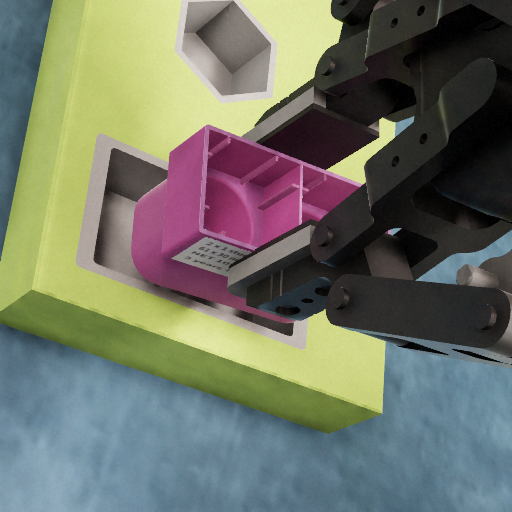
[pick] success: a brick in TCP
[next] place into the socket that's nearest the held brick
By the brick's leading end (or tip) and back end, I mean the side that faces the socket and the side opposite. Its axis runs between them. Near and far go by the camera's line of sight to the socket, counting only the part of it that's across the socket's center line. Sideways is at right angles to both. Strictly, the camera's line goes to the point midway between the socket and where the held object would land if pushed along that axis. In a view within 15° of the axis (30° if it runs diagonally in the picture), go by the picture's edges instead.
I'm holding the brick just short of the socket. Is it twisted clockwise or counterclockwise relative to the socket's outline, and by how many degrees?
Counterclockwise, 4 degrees.

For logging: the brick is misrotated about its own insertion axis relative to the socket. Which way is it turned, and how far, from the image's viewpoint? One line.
counterclockwise 4 degrees

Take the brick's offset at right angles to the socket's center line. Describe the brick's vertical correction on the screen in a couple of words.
Move it up

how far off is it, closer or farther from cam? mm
closer, 3.2 mm
